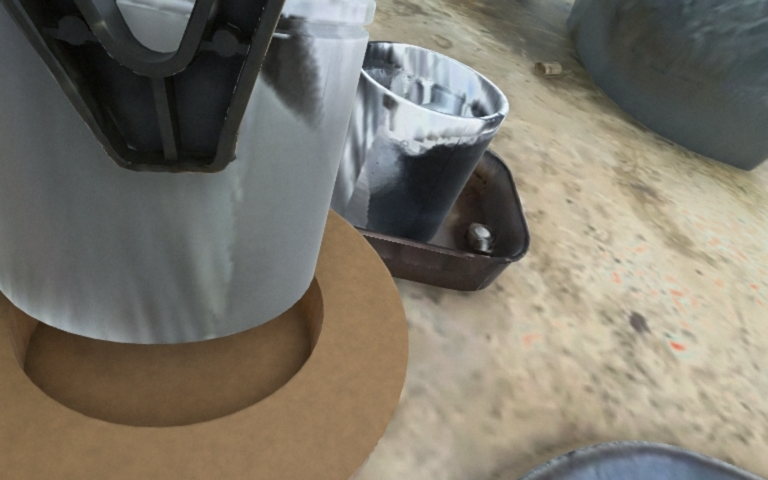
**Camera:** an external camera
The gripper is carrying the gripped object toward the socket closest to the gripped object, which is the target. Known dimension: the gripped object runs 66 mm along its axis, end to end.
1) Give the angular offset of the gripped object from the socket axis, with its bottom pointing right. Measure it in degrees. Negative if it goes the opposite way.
-1

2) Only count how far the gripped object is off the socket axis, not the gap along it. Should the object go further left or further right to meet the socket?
right

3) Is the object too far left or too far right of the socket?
left

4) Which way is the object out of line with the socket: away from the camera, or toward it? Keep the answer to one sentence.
It is out of line away from the camera.

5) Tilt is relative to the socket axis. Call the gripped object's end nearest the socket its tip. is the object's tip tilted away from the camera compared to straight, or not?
no

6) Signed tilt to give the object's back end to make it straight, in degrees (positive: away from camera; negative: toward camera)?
-12°
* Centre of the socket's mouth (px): (183, 296)
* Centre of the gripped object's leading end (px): (172, 250)
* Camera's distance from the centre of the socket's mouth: 11.4 cm
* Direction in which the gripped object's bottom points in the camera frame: [-0.23, 0.85, 0.47]
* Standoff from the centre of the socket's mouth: 8.5 mm
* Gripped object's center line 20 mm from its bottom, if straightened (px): (172, 172)
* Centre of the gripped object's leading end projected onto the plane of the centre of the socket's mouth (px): (172, 277)
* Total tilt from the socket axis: 12°
